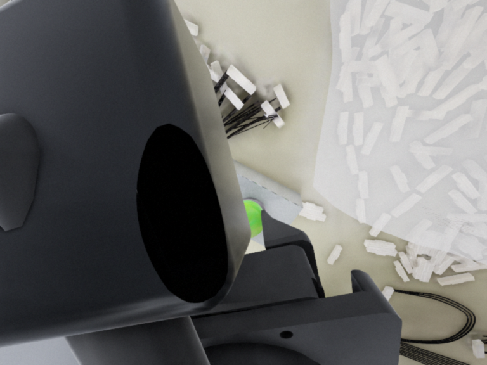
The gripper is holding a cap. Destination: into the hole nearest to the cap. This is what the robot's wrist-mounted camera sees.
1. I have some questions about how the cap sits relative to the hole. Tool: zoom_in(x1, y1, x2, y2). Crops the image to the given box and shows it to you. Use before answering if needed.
zoom_in(210, 140, 310, 240)
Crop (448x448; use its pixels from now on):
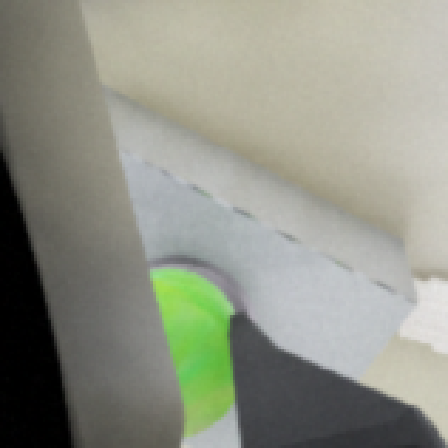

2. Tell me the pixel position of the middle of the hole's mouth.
[183, 320]

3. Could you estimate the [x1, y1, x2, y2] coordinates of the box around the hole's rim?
[121, 263, 248, 374]

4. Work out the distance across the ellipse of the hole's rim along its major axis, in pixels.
130 px

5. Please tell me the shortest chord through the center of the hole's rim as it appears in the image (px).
108 px

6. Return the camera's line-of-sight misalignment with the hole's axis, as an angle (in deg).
34 degrees

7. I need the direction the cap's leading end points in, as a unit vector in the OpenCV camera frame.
[0.07, -0.24, 0.97]

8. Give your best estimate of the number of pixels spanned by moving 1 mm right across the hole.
4.1

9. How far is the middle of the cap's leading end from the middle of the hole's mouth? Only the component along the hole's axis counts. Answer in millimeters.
17 mm

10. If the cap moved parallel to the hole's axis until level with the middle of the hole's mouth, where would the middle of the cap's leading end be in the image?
[182, 292]

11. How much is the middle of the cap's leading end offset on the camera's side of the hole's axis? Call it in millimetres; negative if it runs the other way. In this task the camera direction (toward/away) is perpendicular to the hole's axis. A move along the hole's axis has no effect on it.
+7

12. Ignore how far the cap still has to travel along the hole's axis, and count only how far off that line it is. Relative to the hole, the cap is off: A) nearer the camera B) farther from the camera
A

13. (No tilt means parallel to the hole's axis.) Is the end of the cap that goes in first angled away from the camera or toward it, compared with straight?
away

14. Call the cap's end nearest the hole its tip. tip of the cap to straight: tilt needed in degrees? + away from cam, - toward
-10°
